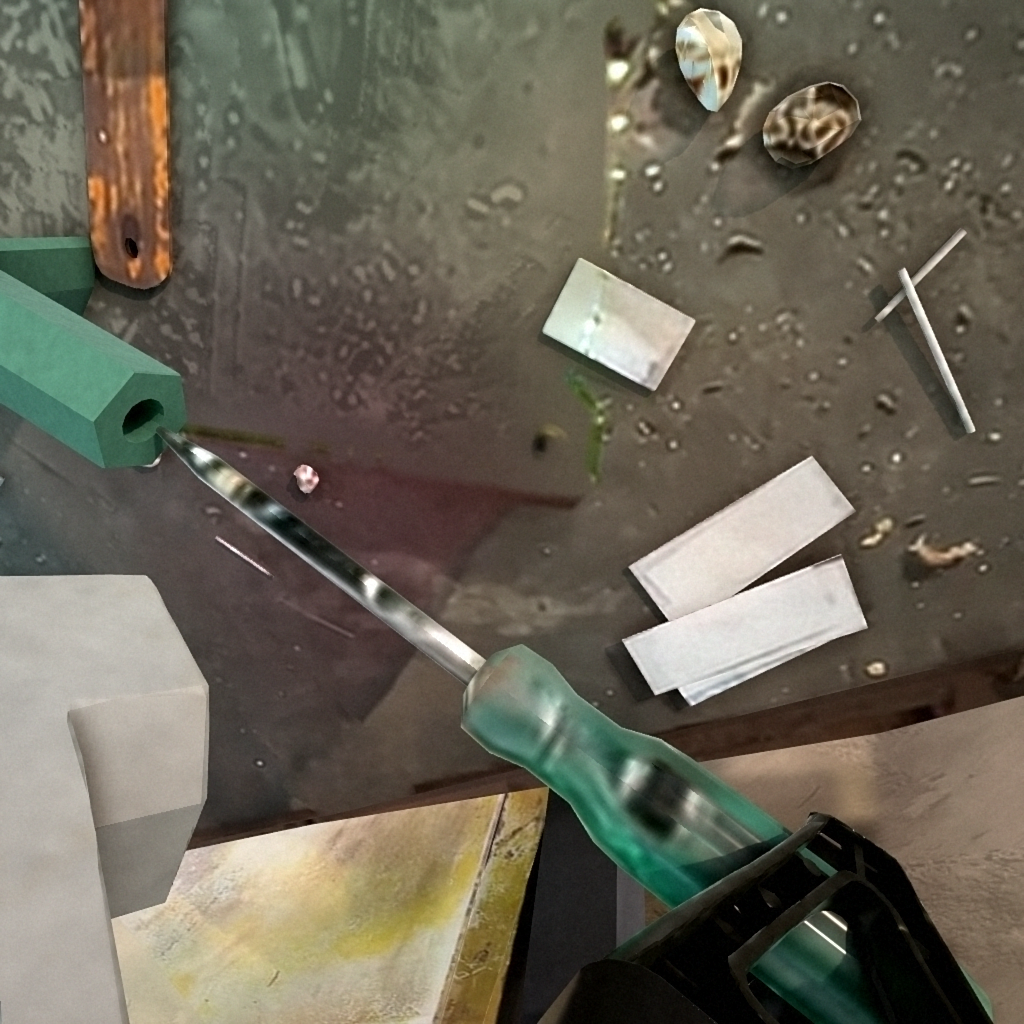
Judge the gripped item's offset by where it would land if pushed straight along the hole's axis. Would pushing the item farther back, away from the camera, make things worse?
Yes

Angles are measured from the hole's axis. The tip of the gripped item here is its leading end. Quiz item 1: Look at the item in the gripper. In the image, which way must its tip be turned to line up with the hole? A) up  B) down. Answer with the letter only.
B

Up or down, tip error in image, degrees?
Up 5°

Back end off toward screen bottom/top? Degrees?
Toward screen bottom, 5°
